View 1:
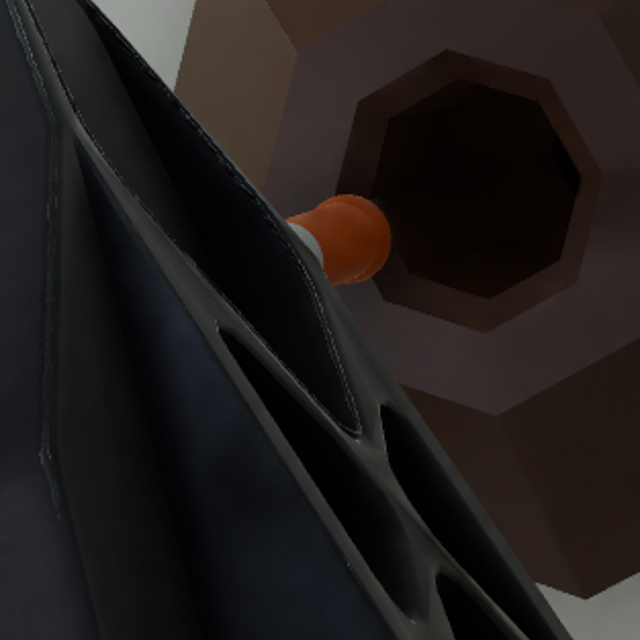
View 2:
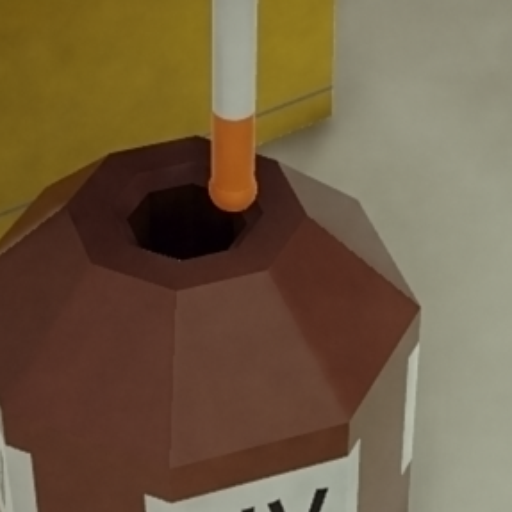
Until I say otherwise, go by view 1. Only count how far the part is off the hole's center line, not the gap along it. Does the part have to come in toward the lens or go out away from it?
in
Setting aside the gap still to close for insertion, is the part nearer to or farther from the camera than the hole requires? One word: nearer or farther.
farther
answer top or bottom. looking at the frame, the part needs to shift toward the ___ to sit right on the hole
top
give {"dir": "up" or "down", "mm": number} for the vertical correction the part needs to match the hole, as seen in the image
{"dir": "up", "mm": 1}
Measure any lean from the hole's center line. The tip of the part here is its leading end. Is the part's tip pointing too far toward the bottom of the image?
No
